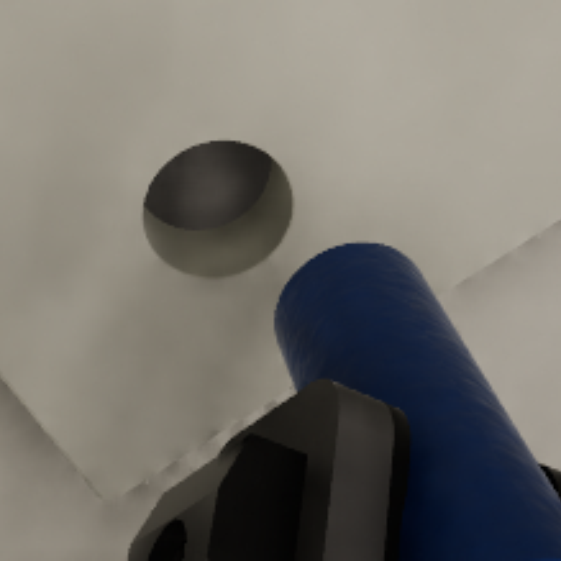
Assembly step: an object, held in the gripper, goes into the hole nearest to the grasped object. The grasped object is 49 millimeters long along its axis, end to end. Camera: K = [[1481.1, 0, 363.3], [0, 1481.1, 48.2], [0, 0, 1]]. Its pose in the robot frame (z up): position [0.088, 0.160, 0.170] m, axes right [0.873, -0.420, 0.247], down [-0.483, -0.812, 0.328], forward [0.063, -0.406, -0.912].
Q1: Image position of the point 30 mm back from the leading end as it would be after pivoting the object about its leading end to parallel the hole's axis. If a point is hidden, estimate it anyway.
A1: [439, 492]
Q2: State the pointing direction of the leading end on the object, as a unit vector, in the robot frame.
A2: [0.00, 0.01, -1.00]
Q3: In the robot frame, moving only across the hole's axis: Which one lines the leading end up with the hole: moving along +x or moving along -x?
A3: -x
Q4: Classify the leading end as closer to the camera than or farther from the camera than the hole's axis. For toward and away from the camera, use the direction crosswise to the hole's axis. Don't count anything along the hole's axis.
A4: Farther
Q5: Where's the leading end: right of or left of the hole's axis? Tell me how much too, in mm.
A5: Right, 9 mm
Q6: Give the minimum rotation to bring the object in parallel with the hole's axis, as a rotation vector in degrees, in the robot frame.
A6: [-1, 0, 0]
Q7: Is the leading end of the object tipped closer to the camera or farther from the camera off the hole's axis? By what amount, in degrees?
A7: Closer, 1°
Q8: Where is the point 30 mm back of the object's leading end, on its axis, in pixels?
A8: [442, 495]
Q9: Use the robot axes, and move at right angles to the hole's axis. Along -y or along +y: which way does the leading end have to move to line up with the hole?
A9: +y
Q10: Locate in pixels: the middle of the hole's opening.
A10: [218, 211]
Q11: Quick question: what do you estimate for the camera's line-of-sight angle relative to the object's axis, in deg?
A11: 33°
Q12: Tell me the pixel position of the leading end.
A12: [351, 311]
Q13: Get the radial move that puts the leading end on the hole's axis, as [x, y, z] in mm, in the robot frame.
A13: [-8.2, 4.8, 0.0]
